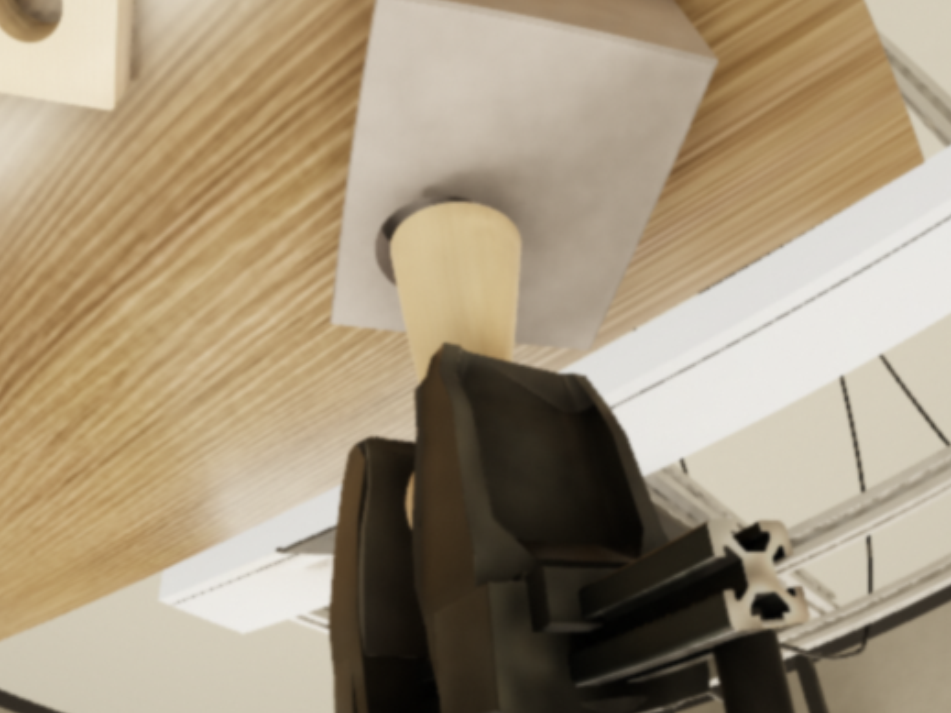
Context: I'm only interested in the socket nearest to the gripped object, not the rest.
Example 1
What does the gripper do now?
Swing the gripped object's back end 9 degrees towards the camera, pivoting on its leading end. Shift the gripped object 2.5 mm left and 4.8 mm away from the camera. Then push it straight in.
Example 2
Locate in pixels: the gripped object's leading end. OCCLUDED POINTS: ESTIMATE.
(455, 247)
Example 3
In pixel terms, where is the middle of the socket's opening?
(442, 250)
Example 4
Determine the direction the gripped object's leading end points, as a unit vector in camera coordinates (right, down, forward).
[-0.12, -0.76, 0.64]
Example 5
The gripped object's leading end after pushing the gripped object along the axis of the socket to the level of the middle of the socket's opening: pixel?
(454, 231)
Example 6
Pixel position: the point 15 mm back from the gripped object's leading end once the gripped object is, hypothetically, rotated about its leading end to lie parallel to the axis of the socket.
(459, 303)
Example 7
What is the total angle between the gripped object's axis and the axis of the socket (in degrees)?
9
